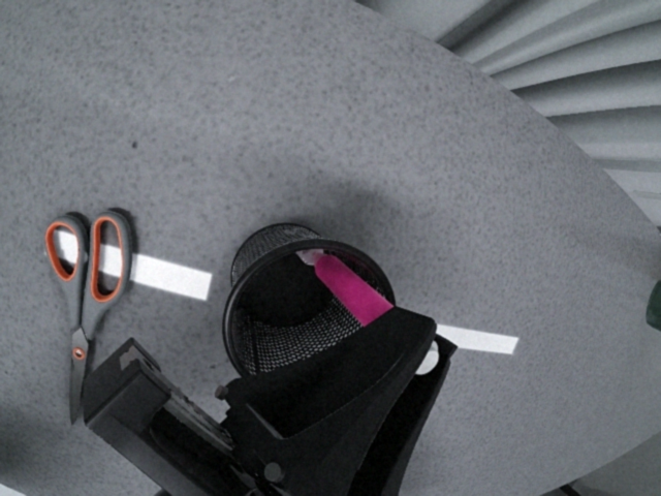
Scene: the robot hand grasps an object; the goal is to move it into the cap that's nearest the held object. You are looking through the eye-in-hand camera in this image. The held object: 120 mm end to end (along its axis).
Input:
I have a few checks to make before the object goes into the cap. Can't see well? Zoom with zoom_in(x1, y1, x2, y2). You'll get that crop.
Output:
zoom_in(260, 190, 370, 300)
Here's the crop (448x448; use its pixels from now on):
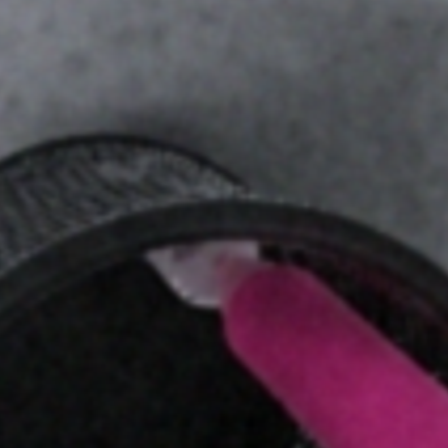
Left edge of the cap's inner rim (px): (170, 260)
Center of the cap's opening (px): (214, 258)
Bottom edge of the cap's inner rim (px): (215, 301)
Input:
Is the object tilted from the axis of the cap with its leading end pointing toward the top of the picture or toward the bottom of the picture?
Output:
Up
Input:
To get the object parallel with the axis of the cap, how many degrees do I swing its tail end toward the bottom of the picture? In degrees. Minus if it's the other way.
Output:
-8
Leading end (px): (220, 262)
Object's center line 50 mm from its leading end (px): (355, 393)
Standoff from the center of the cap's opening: 4.0 mm
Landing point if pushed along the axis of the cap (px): (214, 257)
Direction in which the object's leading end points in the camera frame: [-0.38, -0.32, 0.87]
